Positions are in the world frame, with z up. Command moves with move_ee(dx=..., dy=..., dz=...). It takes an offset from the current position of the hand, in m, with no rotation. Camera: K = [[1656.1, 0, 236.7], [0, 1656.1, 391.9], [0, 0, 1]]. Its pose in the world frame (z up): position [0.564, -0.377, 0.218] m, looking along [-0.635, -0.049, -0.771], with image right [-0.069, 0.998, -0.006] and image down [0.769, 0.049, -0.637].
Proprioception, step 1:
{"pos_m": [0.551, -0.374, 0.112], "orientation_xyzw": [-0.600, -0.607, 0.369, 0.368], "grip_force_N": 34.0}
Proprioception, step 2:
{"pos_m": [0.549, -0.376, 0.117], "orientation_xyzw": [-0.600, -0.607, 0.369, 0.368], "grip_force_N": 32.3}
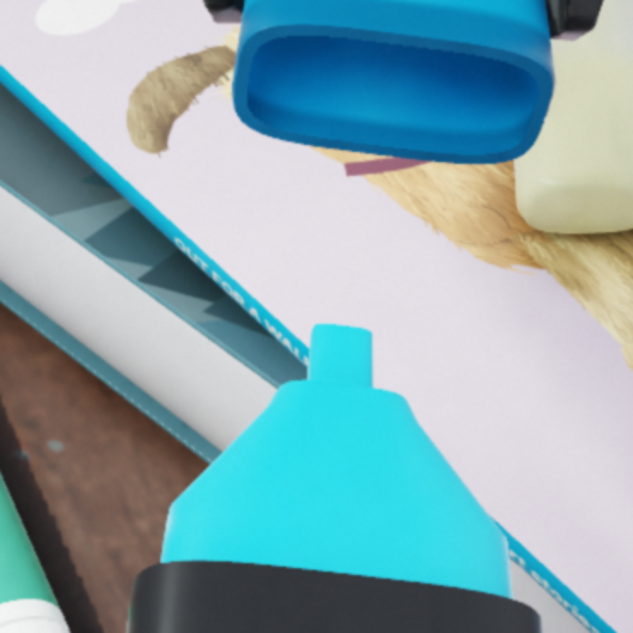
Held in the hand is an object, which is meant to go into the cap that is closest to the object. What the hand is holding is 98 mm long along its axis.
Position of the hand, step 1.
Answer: [0.551, -0.374, 0.112]

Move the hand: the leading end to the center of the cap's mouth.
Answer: move_ee(dx=-0.025, dy=0.003, dz=0.001)
